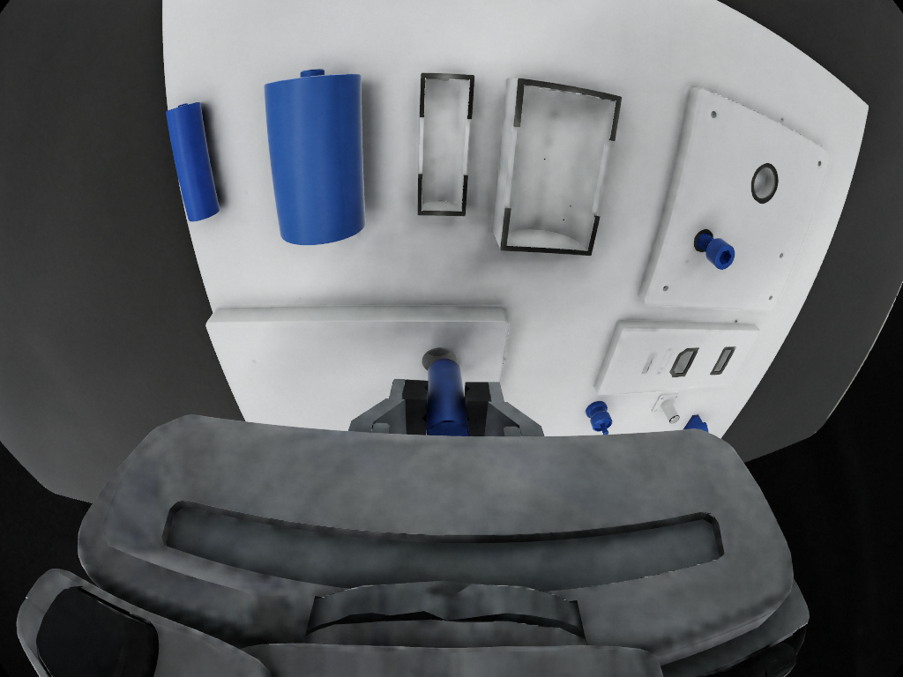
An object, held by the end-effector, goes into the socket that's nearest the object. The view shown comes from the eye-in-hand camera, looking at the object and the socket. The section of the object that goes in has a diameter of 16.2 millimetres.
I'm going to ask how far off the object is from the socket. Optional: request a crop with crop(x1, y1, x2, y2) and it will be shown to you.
crop(360, 300, 550, 490)
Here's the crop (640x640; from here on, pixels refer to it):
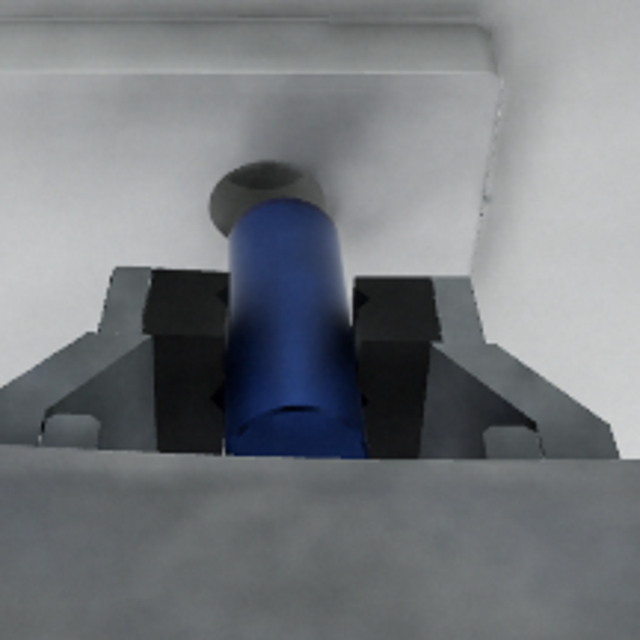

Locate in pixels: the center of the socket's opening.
(267, 207)

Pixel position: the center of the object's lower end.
(284, 244)

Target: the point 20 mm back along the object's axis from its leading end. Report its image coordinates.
(287, 320)

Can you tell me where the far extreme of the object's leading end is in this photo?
(286, 292)

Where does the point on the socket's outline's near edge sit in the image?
(264, 161)

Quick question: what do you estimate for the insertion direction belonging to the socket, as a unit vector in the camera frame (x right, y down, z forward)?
[-0.06, -0.61, 0.79]

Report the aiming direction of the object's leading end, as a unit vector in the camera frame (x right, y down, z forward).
[-0.04, -0.42, 0.91]

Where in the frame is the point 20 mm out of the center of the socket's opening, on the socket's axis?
(273, 305)

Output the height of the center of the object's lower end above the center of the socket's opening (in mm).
4

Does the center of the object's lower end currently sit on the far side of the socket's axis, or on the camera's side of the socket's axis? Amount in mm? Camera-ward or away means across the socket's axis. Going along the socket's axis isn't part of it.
4 mm to the far side

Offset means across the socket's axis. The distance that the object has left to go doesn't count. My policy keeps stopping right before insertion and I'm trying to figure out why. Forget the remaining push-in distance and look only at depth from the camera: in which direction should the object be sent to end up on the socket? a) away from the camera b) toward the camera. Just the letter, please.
b

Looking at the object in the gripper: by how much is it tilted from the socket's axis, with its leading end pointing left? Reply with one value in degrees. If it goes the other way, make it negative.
-0.6

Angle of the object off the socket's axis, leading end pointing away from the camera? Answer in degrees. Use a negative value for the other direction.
12.9
